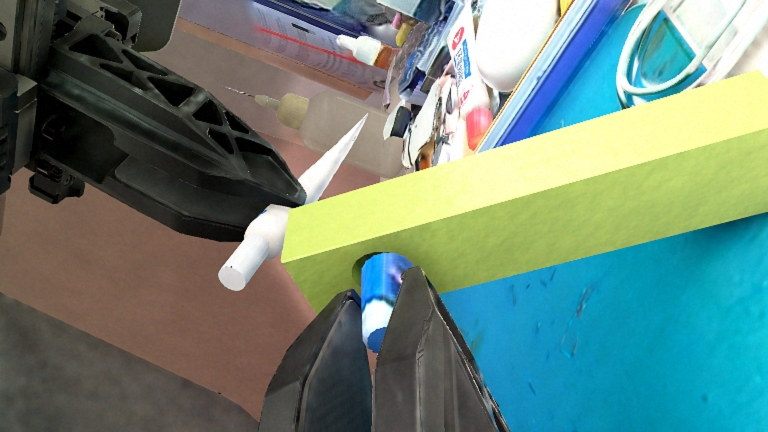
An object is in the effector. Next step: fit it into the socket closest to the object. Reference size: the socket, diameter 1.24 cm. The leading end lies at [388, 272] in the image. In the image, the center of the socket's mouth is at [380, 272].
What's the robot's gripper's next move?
Tilt the object's tail end 5 degrees farther from the camera, pivoting on its leading end. Move the object 1.6 mm left and 5.8 mm farther from the camera. Then guide it straight in.

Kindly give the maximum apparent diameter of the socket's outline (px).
58

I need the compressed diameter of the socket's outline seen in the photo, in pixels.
41

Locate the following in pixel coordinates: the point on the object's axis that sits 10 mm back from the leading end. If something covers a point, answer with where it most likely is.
[387, 306]

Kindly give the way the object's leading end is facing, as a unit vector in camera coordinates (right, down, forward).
[0.01, -0.58, 0.82]

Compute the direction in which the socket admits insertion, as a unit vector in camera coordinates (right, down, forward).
[0.00, -0.65, 0.76]

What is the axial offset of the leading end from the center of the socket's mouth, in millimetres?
5.4

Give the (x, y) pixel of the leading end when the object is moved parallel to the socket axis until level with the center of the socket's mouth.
[388, 253]

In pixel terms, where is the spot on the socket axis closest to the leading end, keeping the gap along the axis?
[380, 291]
